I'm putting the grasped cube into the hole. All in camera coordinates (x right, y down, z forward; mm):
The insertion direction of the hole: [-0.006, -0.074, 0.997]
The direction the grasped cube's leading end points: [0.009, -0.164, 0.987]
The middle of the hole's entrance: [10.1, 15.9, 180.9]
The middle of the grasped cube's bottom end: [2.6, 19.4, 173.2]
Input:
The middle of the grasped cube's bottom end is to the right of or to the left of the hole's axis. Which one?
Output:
left
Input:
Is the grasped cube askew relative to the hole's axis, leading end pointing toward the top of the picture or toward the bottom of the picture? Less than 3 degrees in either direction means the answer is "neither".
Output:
up
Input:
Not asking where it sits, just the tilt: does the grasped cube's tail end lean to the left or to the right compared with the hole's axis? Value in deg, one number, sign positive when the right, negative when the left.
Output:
-1
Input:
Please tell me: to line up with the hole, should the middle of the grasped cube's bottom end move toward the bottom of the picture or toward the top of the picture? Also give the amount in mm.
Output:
3 mm up
